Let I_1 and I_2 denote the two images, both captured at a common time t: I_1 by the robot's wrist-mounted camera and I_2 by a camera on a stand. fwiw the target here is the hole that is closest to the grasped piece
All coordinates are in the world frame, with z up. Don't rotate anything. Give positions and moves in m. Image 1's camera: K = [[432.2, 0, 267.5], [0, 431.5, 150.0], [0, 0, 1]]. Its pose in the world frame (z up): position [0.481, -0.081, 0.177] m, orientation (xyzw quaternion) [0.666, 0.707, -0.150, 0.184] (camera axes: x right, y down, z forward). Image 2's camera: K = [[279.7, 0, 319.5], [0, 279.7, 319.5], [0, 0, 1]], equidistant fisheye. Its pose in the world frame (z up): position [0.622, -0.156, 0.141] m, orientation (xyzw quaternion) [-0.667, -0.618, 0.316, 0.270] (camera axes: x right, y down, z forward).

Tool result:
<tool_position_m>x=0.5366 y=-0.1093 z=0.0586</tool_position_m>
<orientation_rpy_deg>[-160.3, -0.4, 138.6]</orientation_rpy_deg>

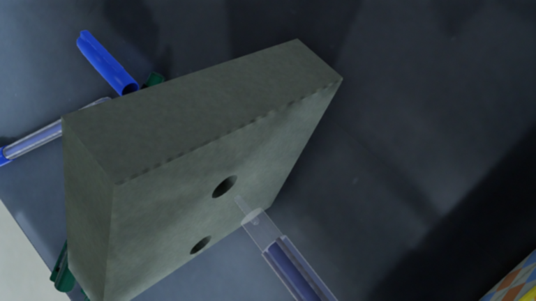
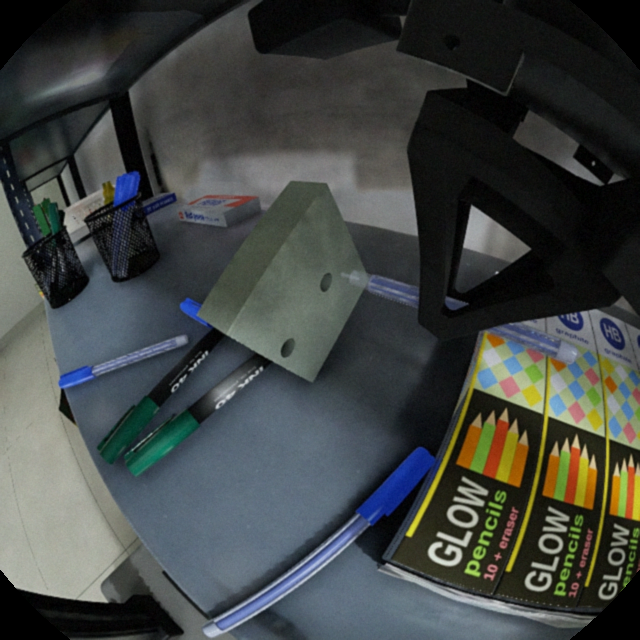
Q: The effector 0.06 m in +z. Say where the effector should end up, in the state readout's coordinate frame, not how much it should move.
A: x=0.5366 y=-0.1093 z=0.1186

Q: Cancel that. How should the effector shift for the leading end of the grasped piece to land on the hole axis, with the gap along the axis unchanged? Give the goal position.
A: x=0.5394 y=-0.1115 z=0.0533
